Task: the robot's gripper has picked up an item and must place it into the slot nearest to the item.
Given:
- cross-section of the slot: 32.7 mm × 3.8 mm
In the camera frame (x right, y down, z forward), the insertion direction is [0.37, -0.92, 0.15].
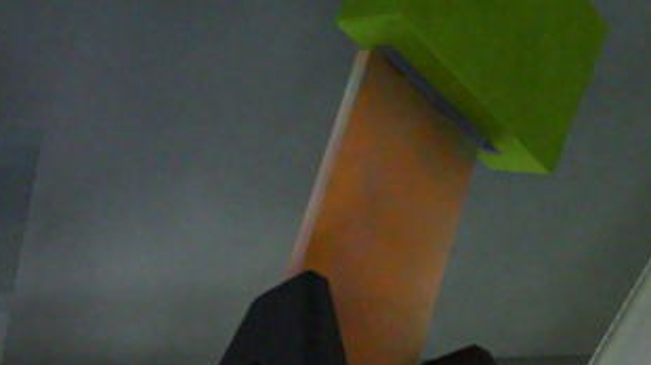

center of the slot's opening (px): (443, 104)
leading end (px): (423, 101)
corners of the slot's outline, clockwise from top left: (380, 51), (396, 50), (498, 150), (482, 149)
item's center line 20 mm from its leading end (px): (392, 202)
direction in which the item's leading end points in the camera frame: [0.28, -0.93, 0.24]
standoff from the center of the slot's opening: 0.8 mm
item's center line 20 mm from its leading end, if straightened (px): (381, 202)
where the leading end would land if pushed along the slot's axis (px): (424, 97)
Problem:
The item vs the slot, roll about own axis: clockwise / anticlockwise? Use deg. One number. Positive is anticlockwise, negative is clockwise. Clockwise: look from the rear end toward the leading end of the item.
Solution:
3
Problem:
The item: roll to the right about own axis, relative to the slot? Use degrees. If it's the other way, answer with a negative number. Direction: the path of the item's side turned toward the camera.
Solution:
-3
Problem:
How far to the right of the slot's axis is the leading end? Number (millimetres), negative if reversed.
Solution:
-3.5
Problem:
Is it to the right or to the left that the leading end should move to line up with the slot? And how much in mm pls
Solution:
3.5 mm right
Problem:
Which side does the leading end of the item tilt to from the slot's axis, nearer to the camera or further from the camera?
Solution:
further
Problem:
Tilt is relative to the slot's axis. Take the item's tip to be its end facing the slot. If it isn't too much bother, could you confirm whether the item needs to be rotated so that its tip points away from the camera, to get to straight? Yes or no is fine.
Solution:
No
